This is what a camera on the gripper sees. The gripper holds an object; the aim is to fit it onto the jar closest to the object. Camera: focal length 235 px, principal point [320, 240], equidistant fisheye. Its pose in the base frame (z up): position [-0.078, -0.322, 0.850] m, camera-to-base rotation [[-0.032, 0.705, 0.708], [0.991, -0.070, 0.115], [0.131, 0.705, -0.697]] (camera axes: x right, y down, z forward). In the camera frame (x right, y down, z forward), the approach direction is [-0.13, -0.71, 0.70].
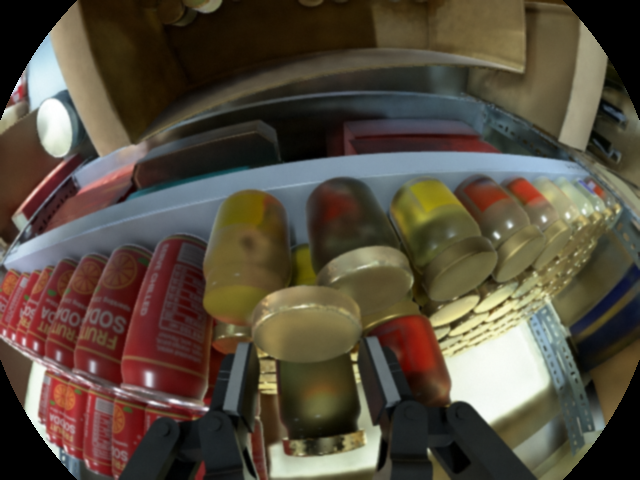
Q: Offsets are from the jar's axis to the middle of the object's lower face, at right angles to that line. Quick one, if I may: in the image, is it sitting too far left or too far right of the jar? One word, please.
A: right
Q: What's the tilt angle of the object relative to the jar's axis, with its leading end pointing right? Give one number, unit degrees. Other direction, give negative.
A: 4
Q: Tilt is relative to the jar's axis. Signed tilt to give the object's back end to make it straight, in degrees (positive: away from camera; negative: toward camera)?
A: +10°
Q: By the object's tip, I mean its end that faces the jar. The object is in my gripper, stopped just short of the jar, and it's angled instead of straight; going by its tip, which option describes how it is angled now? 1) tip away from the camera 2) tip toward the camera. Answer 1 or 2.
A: 1
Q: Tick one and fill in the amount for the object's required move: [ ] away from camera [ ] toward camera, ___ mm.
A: Away from camera, 6 mm
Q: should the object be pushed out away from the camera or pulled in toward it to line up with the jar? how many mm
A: pushed out away from the camera, 6 mm
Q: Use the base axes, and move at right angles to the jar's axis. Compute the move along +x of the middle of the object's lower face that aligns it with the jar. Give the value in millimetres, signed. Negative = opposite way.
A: 2
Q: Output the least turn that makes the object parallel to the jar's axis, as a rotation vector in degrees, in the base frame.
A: [-3, 10, 0]
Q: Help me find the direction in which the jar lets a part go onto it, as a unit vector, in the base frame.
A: [0.00, 0.00, -1.00]
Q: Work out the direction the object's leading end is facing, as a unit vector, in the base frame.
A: [0.17, 0.05, -0.98]
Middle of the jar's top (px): [244, 309]
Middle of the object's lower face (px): [306, 321]
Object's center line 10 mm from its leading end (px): [307, 339]
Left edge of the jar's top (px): [203, 307]
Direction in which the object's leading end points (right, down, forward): [-0.08, -0.57, 0.81]
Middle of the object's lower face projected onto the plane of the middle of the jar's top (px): [304, 303]
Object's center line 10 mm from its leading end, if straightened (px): [308, 341]
